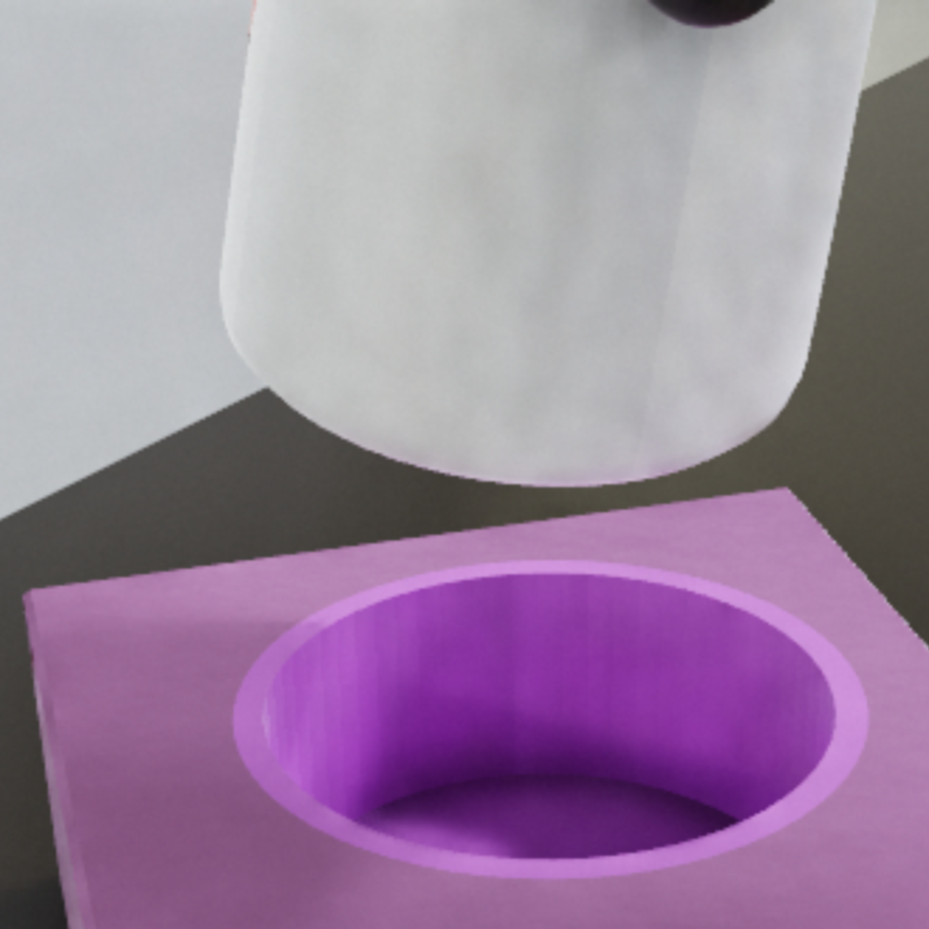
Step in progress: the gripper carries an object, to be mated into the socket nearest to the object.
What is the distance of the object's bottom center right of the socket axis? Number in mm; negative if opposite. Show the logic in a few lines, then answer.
Bottom at [506, 342], socket at [544, 701]
Gap along the axis ≈ 21.6 mm
Pushed straight in, it lands at [508, 661]
Its miss has a component of 36.5 px left
Scale that way ≈ 15.94 px/mm
Offset = 36.5 / 15.94 = 2.3 mm
=> -2.3
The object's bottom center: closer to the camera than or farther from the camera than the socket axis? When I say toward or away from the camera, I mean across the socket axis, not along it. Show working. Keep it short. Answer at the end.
Bottom at [506, 342], socket at [544, 701]
Gap along the axis ≈ 21.6 mm
Pushed straight in, it lands at [508, 661]
Its miss has a component of 41.1 px farther from the camera
Scale that way ≈ 7.83 px/mm
Offset = 41.1 / 7.83 = 5.2 mm
=> Farther
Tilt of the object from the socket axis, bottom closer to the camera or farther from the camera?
Farther
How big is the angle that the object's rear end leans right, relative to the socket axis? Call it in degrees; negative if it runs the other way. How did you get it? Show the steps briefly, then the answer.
Bottom at [506, 342]
10 mm back along its center line: [531, 185]
If it were straight, that would be at [504, 175]
The difference has a component of 26.8 px right
At about 17.78 px/mm, that's 26.8 / 17.78 = 1.5 mm
Its rear end leans asin(1.5 / 10) = 9° that way, so its bottom points left
=> 9
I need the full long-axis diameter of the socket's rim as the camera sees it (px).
571 px
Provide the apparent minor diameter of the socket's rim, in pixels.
285 px
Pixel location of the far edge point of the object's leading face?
[512, 213]
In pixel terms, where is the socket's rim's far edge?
[542, 572]
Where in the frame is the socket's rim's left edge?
[264, 704]
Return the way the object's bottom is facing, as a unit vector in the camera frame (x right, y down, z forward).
[-0.07, 0.75, 0.65]
